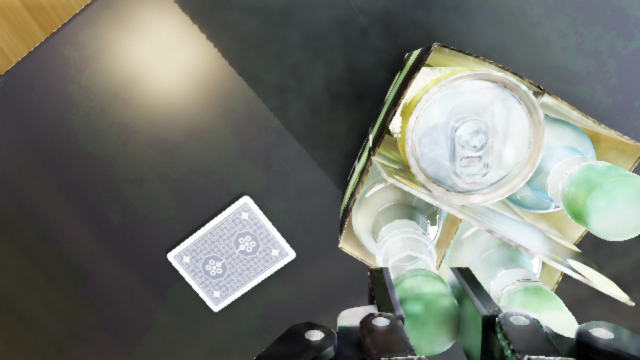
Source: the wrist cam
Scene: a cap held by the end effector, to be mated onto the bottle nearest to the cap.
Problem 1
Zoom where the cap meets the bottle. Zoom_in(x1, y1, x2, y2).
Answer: zoom_in(330, 200, 490, 360)
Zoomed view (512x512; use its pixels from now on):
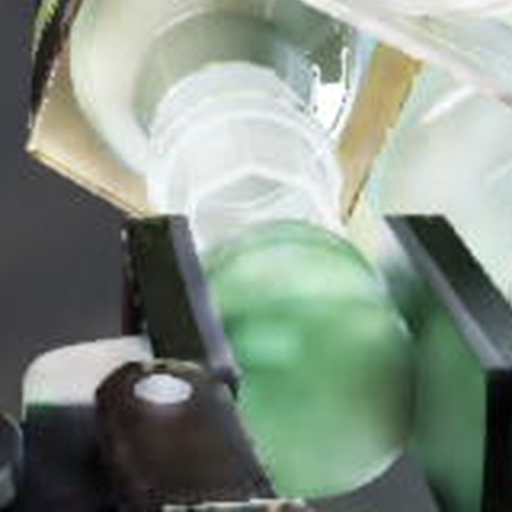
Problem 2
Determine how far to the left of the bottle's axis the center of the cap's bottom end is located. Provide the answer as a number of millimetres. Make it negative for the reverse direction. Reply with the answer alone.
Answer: -0.3
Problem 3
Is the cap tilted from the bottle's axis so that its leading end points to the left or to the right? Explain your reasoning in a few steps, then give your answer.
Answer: Leading end at (277, 314)
10 mm back along its center line: (293, 358)
If it were straight, that would be at (288, 359)
The difference has a component of 6.0 px to the right
At about 9.04 px/mm, that's 6.0 / 9.04 = 0.7 mm
Its tail end leans asin(0.7 / 10) = 4° that way, so its leading end points to the left
So: left
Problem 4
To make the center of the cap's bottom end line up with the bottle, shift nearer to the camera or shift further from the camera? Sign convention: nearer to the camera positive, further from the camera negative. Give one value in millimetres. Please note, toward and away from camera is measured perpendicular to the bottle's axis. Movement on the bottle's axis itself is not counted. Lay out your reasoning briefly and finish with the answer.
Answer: Leading end at (277, 314), bottle at (257, 241)
Gap along the axis ≈ 5.3 mm
Pushed straight on, it lands at (272, 293)
Its miss has a component of 53.6 px further from the camera
Scale that way ≈ 7.52 px/mm
Offset = 53.6 / 7.52 = 7.1 mm
So: 7.1
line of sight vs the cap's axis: 30 deg
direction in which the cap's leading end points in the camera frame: [0.03, -0.23, 0.97]
